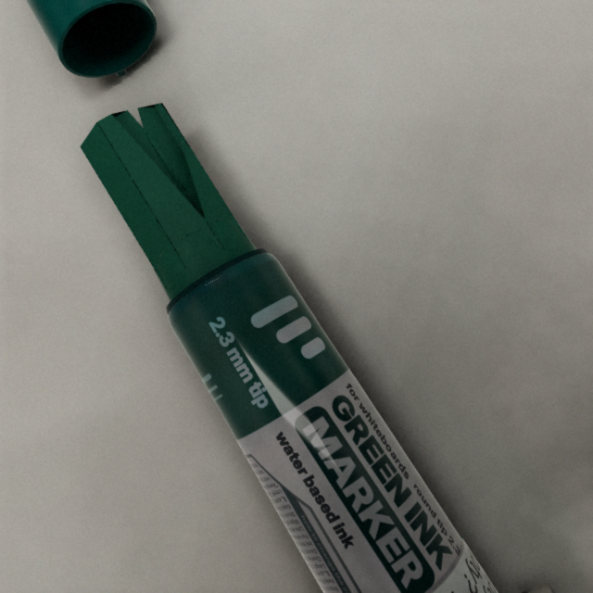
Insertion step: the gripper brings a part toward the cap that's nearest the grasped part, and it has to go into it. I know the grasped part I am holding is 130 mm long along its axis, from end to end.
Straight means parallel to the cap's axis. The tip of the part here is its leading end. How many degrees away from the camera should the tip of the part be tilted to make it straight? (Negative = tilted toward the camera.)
3°

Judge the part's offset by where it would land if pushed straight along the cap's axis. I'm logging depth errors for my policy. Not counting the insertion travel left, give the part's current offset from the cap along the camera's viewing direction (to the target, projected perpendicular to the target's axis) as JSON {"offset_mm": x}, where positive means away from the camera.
{"offset_mm": -2.9}

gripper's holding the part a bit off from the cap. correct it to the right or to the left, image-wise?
to the right
